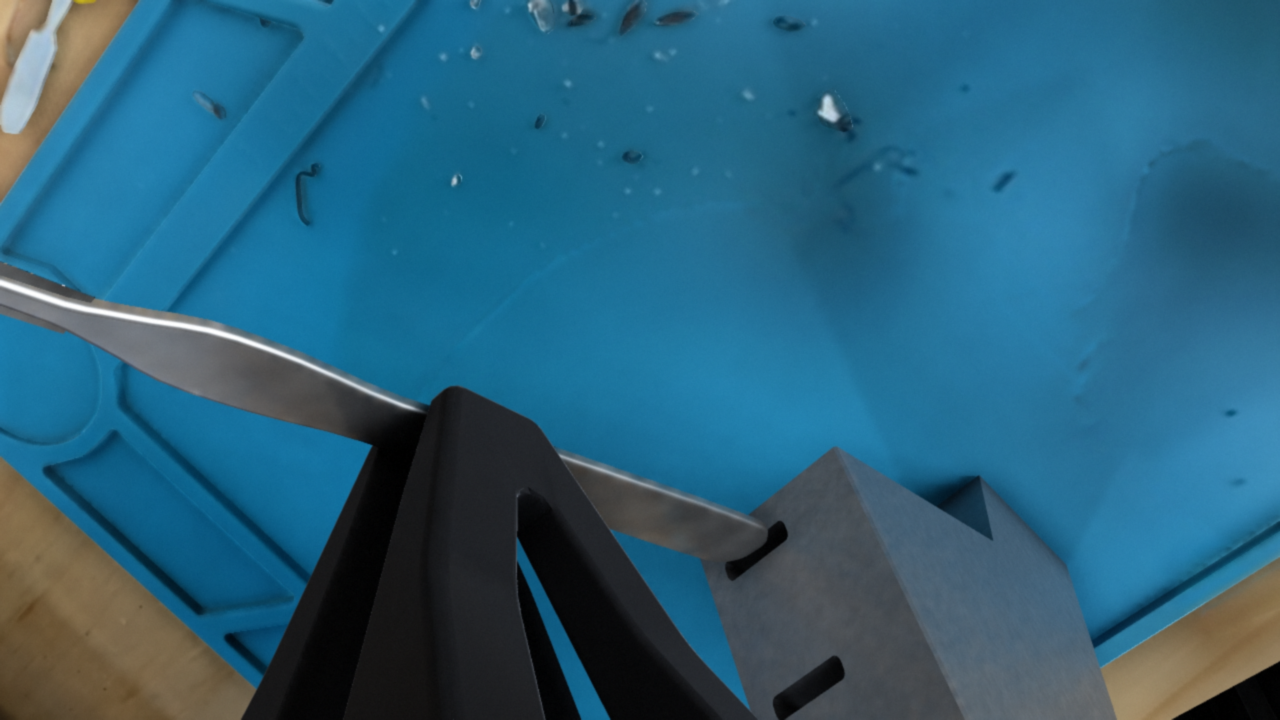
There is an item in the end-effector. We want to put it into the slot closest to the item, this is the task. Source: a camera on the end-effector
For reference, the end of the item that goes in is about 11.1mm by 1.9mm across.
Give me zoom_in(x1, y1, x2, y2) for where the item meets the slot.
zoom_in(570, 380, 850, 660)
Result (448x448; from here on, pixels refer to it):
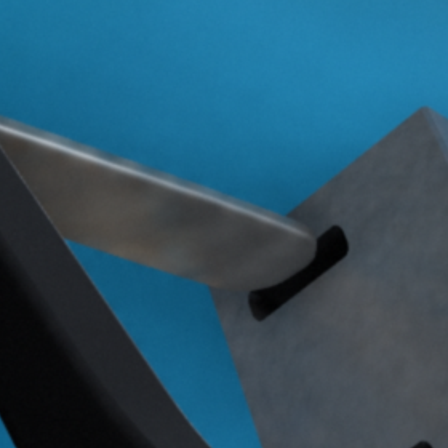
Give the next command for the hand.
Swing the item's rear end 4° up in the image and 9° away from the camera, pivoting on its leading end. Twist it 3° counterclockwise, as seen from its rear end. Then slide it straight in.
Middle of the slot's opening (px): (297, 273)
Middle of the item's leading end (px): (295, 267)
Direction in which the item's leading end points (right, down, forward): [0.62, 0.31, 0.72]
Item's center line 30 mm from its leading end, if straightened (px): (84, 167)
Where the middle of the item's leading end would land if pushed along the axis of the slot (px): (298, 269)
